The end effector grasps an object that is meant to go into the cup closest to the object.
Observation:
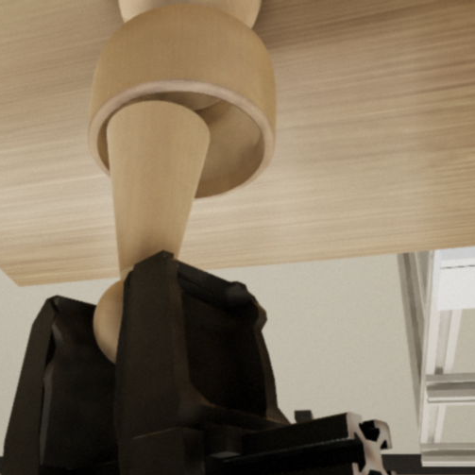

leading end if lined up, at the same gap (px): (179, 158)
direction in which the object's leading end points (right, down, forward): [0.08, -0.88, 0.47]
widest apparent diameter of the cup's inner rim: 167 px
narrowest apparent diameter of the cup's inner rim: 107 px
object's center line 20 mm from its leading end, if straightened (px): (152, 204)
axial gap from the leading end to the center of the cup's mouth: 2.8 mm

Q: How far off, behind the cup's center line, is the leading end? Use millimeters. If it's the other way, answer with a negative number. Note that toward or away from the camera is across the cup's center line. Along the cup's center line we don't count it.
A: -8.3

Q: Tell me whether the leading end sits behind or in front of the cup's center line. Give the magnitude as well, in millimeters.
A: 8.3 mm in front
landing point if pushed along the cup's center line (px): (158, 126)
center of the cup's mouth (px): (180, 149)
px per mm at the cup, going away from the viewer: 2.5
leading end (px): (158, 135)
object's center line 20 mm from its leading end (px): (152, 204)
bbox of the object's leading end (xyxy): [106, 99, 209, 166]
